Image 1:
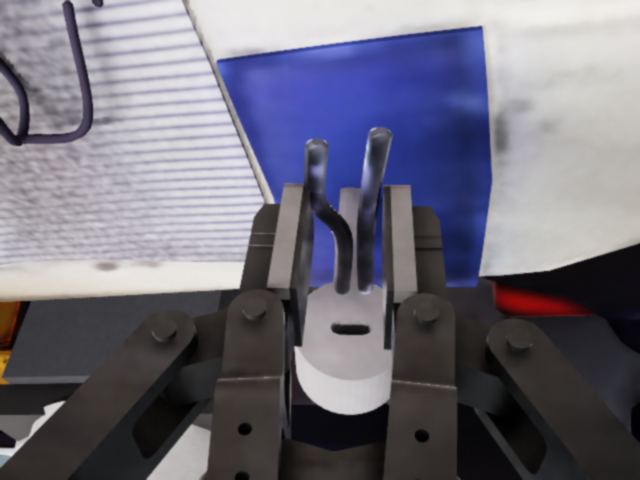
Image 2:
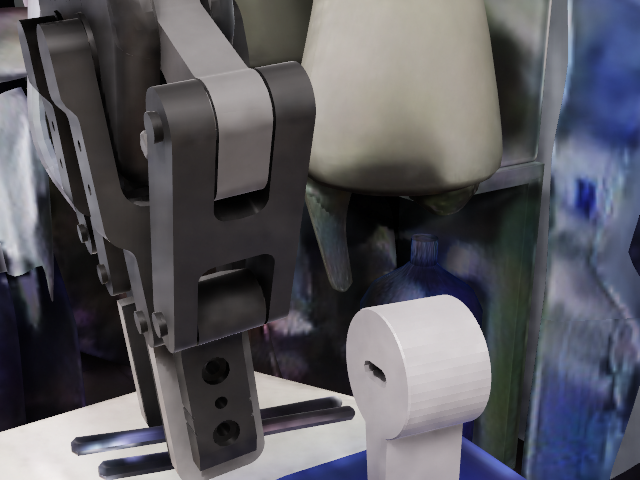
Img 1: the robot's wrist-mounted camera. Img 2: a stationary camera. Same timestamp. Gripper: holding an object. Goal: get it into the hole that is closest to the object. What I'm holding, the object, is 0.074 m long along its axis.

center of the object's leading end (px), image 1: (353, 291)
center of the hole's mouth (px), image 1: (351, 327)
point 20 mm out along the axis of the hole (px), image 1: (353, 294)
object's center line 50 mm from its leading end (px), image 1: (359, 194)
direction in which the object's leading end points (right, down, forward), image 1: [0.01, 0.56, 0.83]
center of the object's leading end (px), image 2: (347, 406)
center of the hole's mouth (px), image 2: (375, 373)
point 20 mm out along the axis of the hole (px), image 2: (309, 387)
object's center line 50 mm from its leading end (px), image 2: (171, 437)
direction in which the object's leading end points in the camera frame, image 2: [0.91, -0.08, 0.41]
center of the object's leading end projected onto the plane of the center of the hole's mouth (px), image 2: (374, 400)
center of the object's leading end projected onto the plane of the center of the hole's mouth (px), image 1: (352, 305)
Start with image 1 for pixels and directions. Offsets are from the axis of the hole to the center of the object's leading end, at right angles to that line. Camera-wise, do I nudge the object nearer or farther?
nearer
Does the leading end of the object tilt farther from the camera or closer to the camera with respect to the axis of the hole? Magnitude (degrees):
farther, 2.4°
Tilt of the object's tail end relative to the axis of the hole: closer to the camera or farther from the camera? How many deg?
closer, 2.4°
